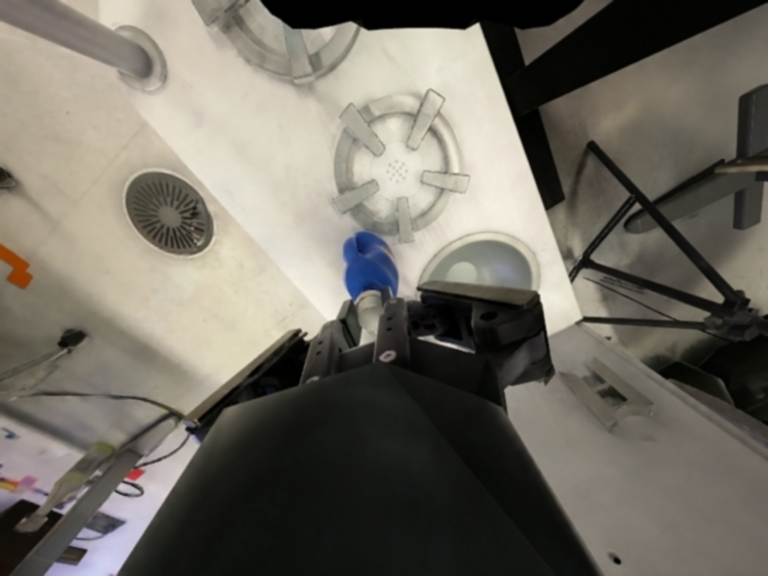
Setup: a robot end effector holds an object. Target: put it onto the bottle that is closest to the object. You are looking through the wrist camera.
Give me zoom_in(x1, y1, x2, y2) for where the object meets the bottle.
zoom_in(330, 240, 430, 340)
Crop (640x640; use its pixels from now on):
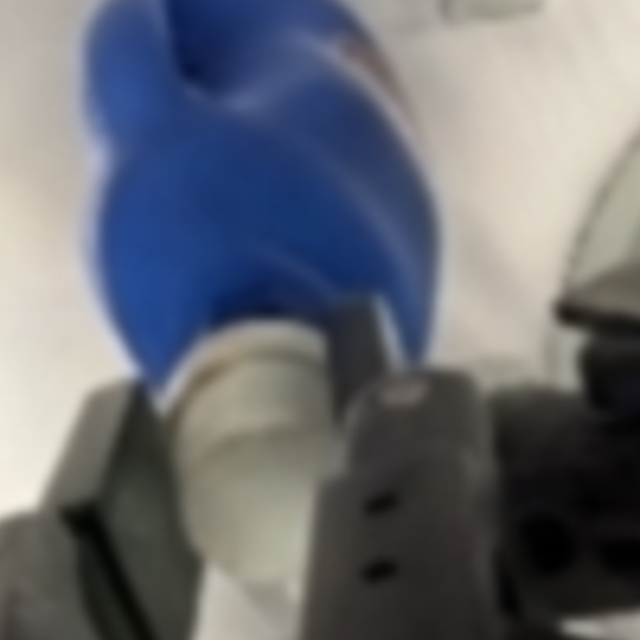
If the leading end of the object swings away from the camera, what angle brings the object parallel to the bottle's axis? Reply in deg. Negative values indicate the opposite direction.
-4
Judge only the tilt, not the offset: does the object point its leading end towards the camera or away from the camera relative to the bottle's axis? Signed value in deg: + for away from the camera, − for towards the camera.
4
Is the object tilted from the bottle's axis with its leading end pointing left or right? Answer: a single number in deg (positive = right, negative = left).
0
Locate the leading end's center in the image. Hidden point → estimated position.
(268, 414)
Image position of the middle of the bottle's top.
(266, 378)
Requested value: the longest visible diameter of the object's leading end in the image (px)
209 px
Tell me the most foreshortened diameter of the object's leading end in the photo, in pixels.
189 px
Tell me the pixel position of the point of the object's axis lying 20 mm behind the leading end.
(269, 492)
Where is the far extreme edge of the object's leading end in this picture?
(267, 508)
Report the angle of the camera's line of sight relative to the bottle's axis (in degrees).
27 degrees
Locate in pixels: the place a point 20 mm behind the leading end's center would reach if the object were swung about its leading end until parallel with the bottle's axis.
(267, 503)
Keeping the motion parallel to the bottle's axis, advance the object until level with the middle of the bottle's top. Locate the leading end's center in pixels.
(268, 373)
